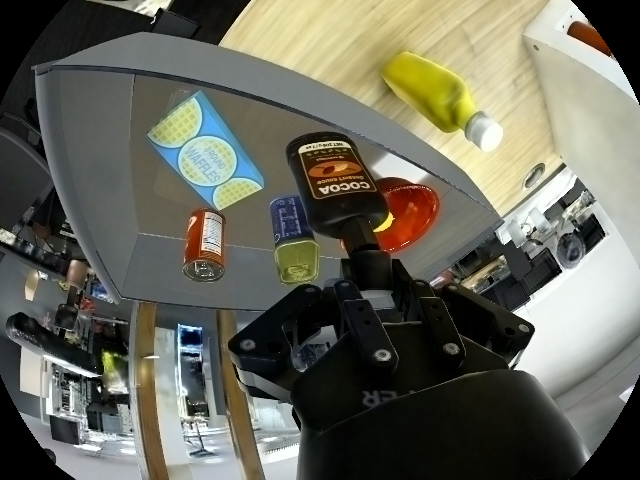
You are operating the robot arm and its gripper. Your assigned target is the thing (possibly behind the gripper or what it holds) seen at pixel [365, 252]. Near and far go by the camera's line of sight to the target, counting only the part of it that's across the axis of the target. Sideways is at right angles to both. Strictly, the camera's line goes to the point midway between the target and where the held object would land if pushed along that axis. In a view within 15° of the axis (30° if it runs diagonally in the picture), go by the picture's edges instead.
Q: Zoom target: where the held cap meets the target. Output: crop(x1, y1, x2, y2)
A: crop(320, 200, 420, 300)
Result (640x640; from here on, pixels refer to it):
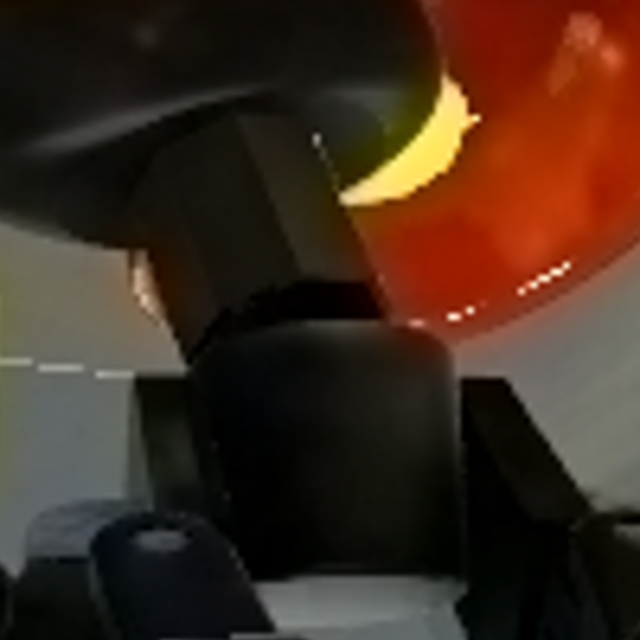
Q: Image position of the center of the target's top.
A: [291, 338]
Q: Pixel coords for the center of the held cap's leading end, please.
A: [320, 368]
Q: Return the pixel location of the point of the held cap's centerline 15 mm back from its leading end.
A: [326, 499]
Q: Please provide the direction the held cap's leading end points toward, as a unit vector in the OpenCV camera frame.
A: [0.03, -0.91, 0.41]
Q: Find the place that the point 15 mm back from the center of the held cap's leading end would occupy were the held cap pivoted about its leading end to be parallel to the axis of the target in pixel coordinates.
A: [366, 484]
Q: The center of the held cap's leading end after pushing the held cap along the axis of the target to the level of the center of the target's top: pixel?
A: [306, 332]
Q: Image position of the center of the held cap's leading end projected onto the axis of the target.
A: [306, 374]
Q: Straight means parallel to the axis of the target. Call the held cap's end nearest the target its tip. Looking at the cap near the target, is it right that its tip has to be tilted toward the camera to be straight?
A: No
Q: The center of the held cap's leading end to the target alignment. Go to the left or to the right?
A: Left
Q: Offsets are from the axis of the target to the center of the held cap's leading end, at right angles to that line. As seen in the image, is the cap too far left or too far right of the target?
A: Too far right
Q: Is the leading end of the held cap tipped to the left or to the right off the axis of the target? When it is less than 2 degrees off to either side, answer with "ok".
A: Right
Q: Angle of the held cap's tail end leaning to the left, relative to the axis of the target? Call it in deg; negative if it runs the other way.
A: 18
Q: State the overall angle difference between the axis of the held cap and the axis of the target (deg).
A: 19
